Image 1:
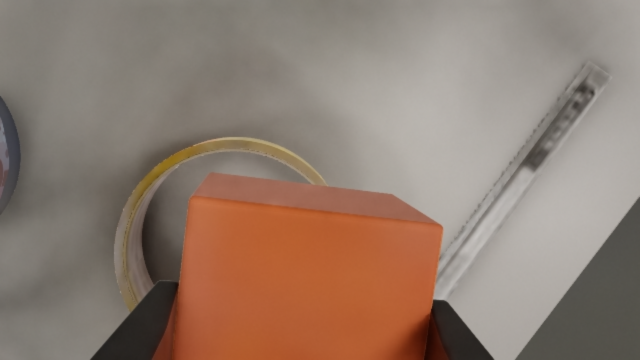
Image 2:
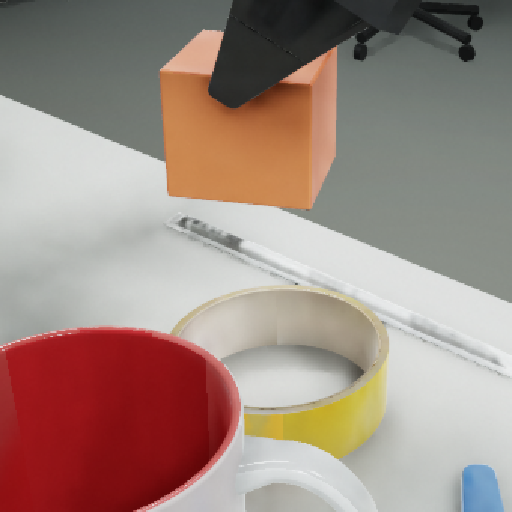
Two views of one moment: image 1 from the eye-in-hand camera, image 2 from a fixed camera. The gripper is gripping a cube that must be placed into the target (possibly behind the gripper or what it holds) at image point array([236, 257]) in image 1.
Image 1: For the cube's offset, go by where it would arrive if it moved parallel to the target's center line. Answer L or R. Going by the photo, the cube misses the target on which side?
R
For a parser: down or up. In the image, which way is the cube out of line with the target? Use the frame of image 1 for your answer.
up
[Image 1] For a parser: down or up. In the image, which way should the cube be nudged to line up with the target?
down
